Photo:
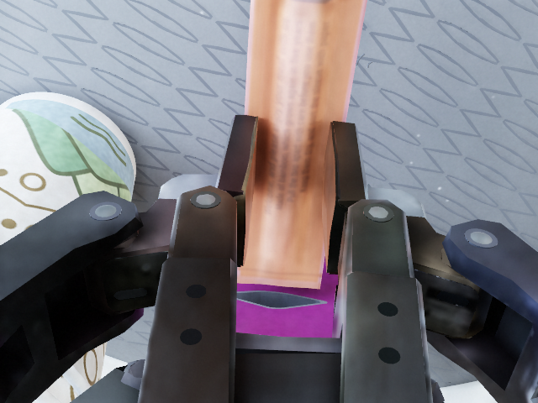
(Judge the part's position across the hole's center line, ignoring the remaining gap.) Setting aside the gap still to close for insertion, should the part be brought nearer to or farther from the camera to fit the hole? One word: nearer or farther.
farther
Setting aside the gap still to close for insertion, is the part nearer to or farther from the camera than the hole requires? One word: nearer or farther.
nearer
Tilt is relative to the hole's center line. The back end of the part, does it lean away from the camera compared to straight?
Yes
